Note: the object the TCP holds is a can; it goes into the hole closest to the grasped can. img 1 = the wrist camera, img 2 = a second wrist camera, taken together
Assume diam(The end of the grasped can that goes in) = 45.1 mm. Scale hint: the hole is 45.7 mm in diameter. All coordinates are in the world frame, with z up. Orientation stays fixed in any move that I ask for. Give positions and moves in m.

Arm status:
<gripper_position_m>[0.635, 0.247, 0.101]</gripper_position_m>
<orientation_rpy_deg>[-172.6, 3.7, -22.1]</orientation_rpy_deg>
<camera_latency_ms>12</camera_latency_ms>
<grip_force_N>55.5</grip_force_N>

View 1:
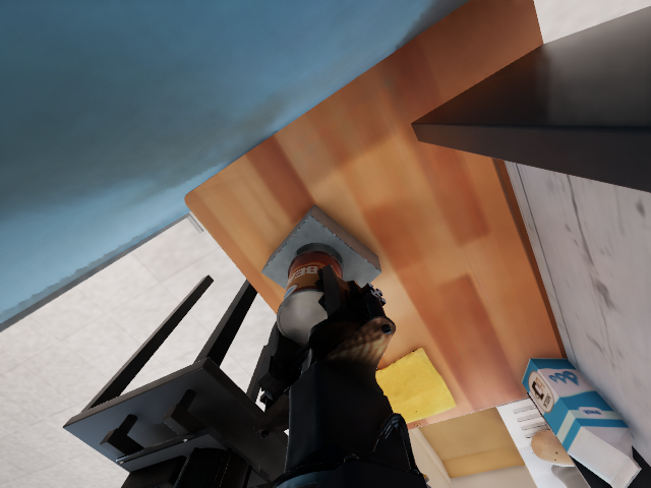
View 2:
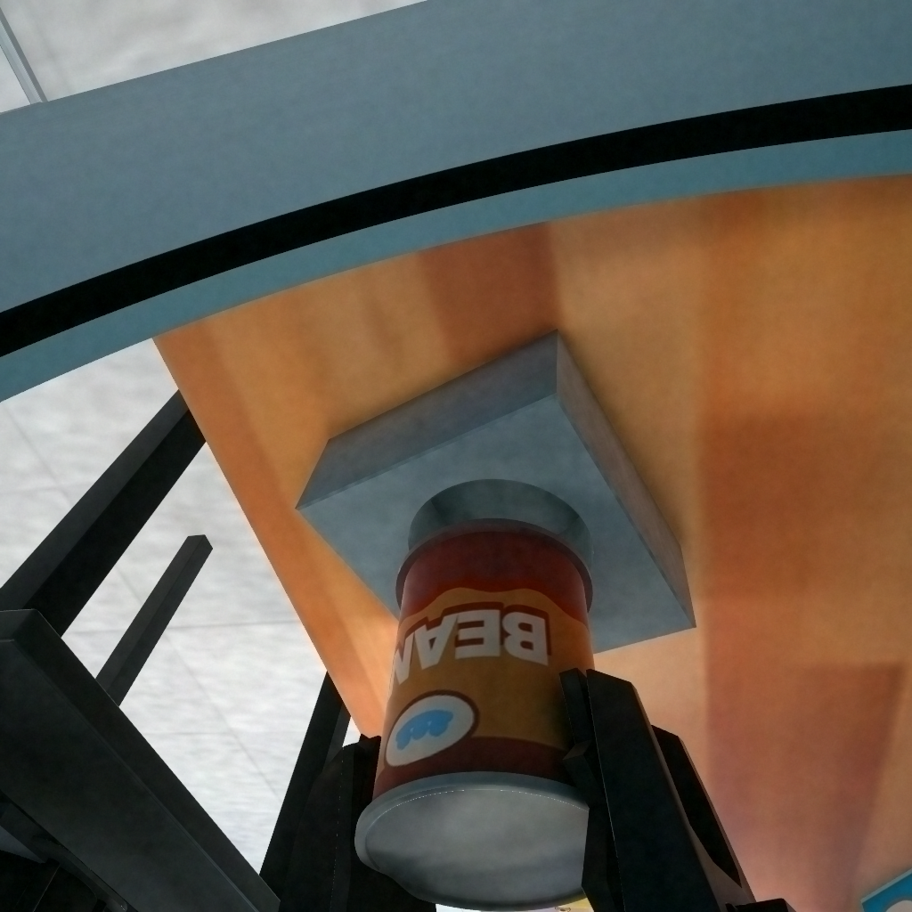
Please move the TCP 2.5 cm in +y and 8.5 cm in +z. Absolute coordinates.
[0.635, 0.272, 0.186]
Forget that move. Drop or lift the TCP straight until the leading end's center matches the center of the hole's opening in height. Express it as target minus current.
[0.000, 0.000, -0.013]
